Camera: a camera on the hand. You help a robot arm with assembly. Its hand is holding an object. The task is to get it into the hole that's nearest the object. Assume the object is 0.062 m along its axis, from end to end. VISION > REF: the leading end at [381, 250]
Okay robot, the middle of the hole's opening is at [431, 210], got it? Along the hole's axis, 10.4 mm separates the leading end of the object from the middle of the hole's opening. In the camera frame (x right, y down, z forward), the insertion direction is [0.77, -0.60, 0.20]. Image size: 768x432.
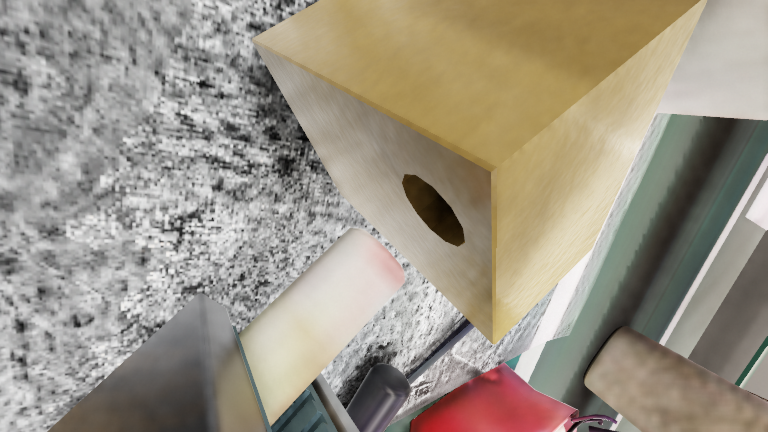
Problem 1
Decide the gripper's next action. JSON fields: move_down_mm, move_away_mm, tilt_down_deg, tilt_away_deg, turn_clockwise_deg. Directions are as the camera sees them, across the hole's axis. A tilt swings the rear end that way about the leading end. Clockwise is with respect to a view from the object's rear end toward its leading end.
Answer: {"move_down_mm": 0.1, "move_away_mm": -2.2, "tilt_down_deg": -6, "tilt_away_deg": 1, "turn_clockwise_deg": 0}
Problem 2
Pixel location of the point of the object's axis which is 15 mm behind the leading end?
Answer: [314, 319]
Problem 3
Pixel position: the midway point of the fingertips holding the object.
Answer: [212, 415]
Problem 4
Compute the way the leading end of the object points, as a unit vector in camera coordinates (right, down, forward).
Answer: [0.70, -0.68, 0.23]
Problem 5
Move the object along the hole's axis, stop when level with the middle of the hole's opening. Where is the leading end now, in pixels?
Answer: [428, 213]
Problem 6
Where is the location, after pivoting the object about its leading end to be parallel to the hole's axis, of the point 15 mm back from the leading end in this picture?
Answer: [307, 311]
